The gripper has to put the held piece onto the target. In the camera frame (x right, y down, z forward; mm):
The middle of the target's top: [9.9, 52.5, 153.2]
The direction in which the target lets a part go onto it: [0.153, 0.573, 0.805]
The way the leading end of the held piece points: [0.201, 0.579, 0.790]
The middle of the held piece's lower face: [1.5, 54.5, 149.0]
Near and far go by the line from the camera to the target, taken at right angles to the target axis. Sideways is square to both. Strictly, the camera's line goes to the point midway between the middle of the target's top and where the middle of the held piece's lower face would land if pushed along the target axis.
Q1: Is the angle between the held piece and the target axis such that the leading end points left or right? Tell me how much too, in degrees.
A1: Right, 2°
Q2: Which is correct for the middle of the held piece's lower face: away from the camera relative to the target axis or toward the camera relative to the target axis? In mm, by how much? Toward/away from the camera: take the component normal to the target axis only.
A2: Toward, 0.8 mm
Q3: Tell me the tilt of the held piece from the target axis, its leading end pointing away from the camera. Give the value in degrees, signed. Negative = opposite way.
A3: -2
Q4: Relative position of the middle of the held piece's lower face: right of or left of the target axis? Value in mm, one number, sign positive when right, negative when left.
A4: -8.9
